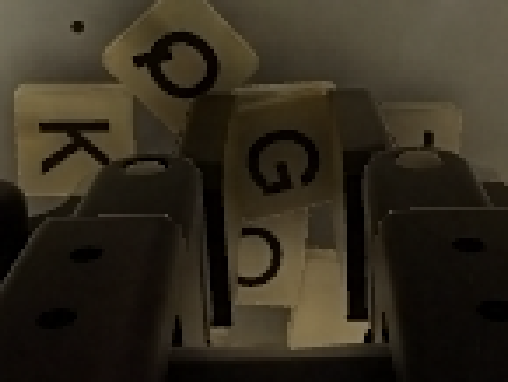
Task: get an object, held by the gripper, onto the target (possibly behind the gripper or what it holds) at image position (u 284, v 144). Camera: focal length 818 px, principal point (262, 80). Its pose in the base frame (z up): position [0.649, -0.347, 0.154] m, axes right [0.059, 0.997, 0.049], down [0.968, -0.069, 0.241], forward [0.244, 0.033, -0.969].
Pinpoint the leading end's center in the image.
(283, 149)
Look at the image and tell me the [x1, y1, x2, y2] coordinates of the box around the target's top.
[224, 85, 343, 201]
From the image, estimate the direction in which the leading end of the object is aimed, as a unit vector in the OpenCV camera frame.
[0.01, -0.27, 0.96]
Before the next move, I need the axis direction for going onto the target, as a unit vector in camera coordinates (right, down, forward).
[-0.05, -0.24, 0.97]
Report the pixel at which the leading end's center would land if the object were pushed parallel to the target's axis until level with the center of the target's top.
(282, 146)
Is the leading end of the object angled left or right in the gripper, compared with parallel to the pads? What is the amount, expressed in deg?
Hard to tell from this view: probably between 8.0° left and 21.0° right. I'd look again from closer, or from another side.
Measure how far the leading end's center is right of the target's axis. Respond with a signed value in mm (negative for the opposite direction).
0
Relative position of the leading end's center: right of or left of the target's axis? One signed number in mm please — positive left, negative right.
0
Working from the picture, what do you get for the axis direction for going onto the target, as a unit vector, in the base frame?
[0.00, 0.00, -1.00]
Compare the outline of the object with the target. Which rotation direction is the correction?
Clockwise
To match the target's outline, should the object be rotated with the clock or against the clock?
with
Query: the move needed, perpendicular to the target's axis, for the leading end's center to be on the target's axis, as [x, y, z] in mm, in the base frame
[-0.4, 0.4, 0.0]
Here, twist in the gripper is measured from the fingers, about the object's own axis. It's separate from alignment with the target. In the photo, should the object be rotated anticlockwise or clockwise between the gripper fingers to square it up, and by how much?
It should be rotated 13.4° clockwise between the fingers.
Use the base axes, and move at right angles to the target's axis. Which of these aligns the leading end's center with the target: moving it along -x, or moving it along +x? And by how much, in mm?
0 mm
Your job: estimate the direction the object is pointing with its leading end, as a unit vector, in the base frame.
[-0.03, 0.06, -1.00]
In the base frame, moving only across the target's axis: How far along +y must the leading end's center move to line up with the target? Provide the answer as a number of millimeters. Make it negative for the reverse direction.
0
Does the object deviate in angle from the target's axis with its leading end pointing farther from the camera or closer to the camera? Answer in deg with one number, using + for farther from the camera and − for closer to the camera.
-1.0
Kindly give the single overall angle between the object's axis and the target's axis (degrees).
4.0
